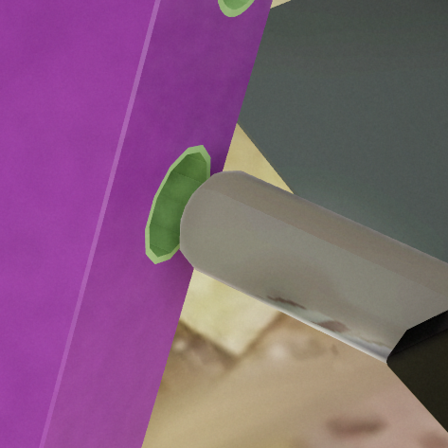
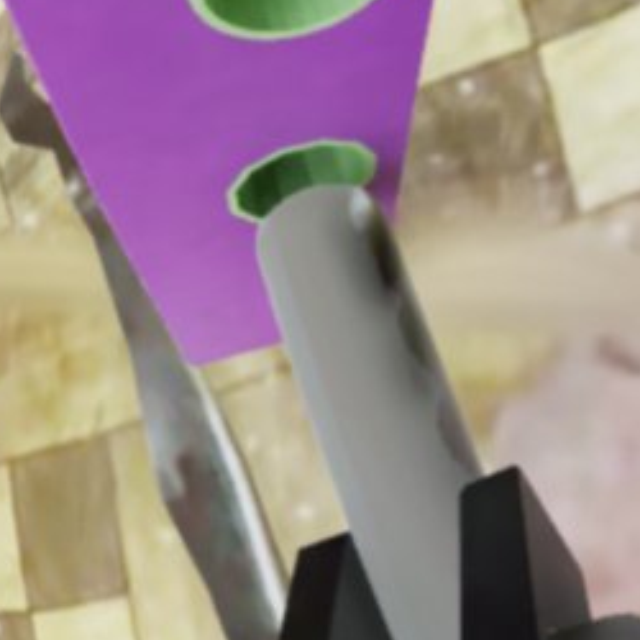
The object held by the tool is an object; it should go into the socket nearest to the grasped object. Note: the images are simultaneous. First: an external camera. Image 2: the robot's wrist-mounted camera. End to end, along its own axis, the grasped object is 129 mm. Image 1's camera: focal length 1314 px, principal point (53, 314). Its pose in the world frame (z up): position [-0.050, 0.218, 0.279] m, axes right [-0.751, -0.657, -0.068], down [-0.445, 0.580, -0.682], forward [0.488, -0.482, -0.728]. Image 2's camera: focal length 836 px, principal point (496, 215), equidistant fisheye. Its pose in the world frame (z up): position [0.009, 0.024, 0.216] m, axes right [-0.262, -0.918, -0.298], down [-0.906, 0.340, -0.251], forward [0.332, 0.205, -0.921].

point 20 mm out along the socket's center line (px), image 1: (274, 243)
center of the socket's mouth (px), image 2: (302, 184)
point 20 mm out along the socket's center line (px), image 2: (341, 307)
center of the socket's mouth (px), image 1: (178, 204)
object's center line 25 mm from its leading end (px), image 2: (362, 357)
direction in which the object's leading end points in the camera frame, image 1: [-0.81, -0.44, 0.39]

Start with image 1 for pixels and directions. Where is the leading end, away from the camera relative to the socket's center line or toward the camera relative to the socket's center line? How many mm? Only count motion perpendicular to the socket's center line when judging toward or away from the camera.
0.1 mm away

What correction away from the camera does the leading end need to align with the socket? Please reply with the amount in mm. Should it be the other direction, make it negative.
-0.1
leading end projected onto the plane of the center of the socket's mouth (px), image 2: (304, 182)
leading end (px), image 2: (308, 195)
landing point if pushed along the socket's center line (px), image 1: (180, 202)

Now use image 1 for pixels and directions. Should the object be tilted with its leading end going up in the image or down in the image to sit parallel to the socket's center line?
down
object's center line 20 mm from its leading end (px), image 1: (285, 252)
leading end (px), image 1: (190, 206)

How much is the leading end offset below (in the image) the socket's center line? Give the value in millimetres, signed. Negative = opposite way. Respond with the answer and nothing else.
-0.5

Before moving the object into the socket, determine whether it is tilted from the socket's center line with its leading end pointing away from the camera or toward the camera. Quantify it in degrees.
2.4° toward

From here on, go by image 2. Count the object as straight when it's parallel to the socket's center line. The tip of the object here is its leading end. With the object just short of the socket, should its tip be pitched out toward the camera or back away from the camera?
Back away from the camera

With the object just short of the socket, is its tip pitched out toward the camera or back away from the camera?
Out toward the camera

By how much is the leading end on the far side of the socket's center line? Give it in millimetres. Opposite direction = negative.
-0.4
